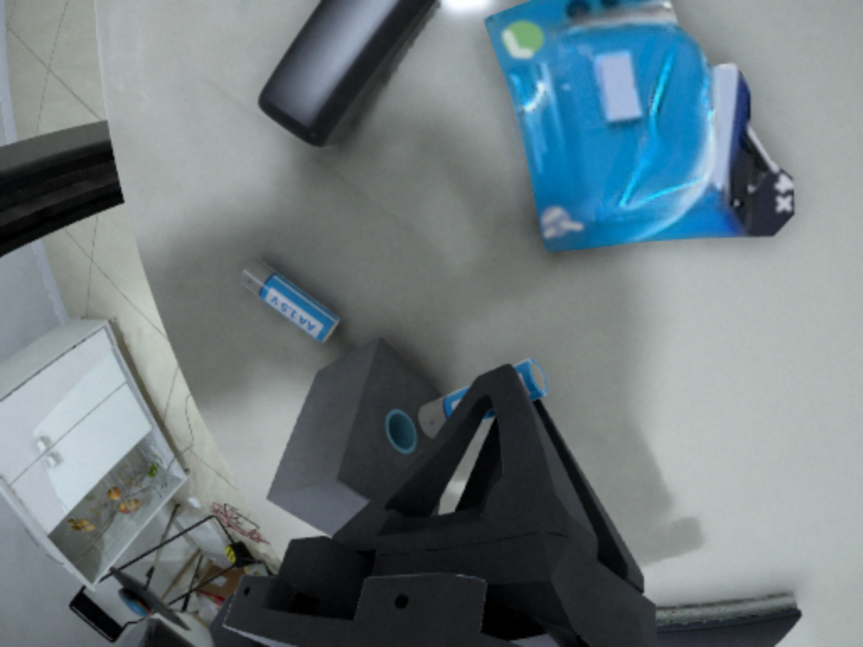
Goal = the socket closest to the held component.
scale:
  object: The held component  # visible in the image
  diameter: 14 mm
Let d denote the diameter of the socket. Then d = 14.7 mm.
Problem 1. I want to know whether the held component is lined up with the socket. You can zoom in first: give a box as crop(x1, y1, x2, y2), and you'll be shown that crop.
crop(310, 350, 480, 520)
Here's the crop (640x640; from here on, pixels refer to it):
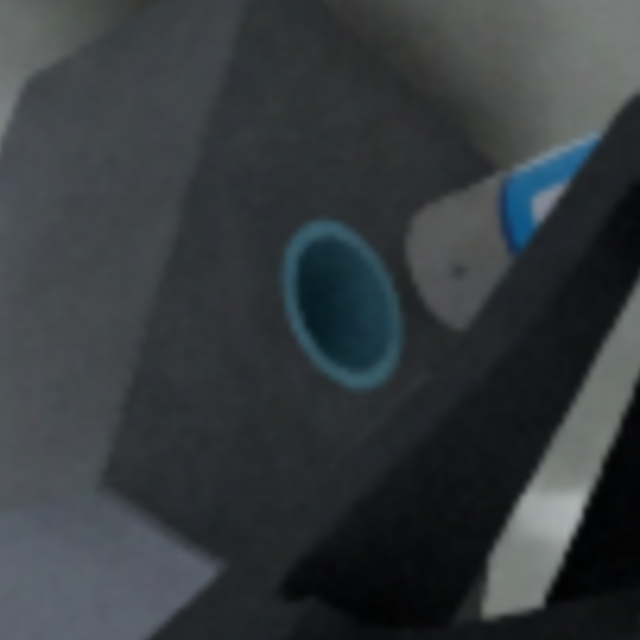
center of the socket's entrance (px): [344, 303]
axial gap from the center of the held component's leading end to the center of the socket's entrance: 6.1 mm
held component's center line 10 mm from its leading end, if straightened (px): [516, 243]
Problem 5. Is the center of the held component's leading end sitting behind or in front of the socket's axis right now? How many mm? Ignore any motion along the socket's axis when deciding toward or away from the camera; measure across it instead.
9.4 mm behind
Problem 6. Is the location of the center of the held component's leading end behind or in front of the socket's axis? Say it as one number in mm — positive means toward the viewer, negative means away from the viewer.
-9.4
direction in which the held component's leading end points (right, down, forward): [-0.76, 0.42, 0.49]
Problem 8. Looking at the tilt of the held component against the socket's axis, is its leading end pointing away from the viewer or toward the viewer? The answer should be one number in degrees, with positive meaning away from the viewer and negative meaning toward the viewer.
1.3
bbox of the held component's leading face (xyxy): [396, 211, 482, 334]
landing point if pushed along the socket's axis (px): [396, 289]
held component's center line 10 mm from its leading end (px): [515, 242]
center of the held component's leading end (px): [440, 272]
